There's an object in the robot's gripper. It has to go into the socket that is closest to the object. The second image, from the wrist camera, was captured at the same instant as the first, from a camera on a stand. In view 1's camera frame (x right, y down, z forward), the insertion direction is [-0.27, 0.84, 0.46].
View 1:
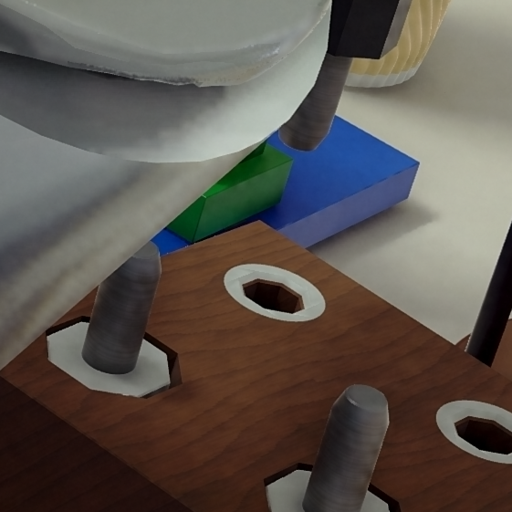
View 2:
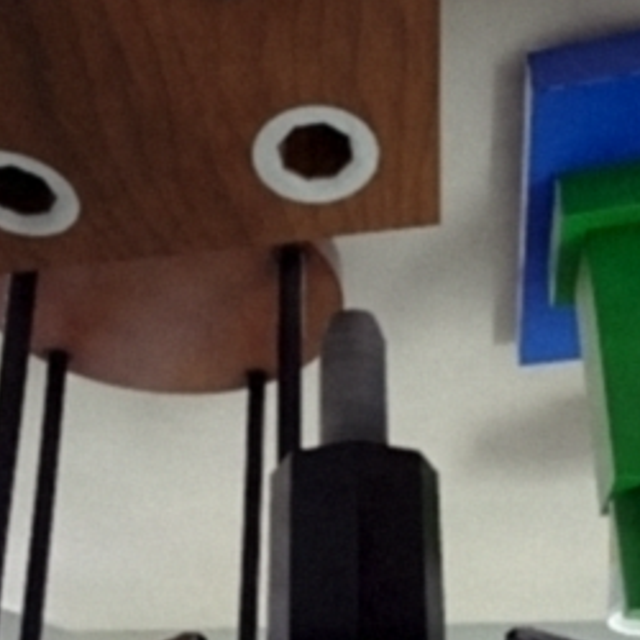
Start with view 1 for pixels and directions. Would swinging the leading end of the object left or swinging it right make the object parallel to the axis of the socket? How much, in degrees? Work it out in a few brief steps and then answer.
Leading end at (297, 142)
20 mm back along its center line: (328, 48)
If it were straight, that would be at (327, 48)
The difference has a component of 1.1 px right
At about 5.44 px/mm, that's 1.1 / 5.44 = 0.2 mm
Its back end leans asin(0.2 / 20) = 1° that way, so its leading end points left
Answer: 1° right

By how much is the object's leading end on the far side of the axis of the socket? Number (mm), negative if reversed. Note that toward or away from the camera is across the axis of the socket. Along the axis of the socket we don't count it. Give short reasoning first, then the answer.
View 1: leading end at (297, 142), socket at (274, 292)
View 2: leading end at (352, 320), socket at (315, 157)
Let g be the gap along the axis, d the offset away from view 1's camera, and s the offset to the right in view 1
s ≈ -4.6 mm
In view 1 it looks 28.0 mm out along the axis: 0.88 g + 0.47 d = 28.0
In view 2 it looks 5.5 mm across the axis (right is positive): 0.63 d - 0.77 s = 5.5
Solving: g = 30.2 mm, d = 3.1 mm
Answer: 3.1
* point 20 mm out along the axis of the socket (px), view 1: (303, 203)
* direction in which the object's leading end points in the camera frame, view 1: [-0.28, 0.84, 0.46]
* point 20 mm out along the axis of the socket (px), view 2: (315, 264)
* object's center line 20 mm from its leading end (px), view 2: (353, 445)
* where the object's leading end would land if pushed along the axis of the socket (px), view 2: (349, 155)
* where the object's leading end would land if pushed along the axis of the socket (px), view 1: (254, 278)

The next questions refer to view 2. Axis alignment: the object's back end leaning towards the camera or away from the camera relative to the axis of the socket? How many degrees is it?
1° away
